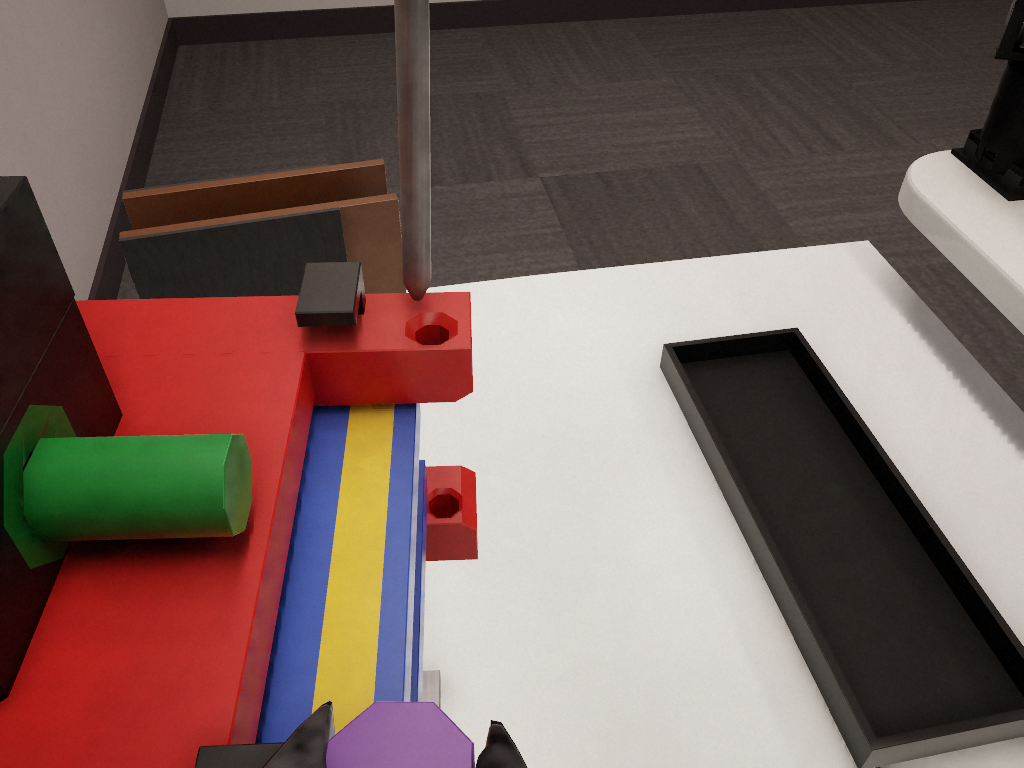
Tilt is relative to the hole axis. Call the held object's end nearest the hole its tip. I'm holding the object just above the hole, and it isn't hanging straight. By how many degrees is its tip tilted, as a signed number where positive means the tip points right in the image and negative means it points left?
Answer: -3°
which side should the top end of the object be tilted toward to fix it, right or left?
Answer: left
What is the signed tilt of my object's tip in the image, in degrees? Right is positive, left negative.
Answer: -3°
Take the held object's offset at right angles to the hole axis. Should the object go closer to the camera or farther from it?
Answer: Closer
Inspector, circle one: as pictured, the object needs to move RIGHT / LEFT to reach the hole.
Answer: Right
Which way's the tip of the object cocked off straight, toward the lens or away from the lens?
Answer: Toward
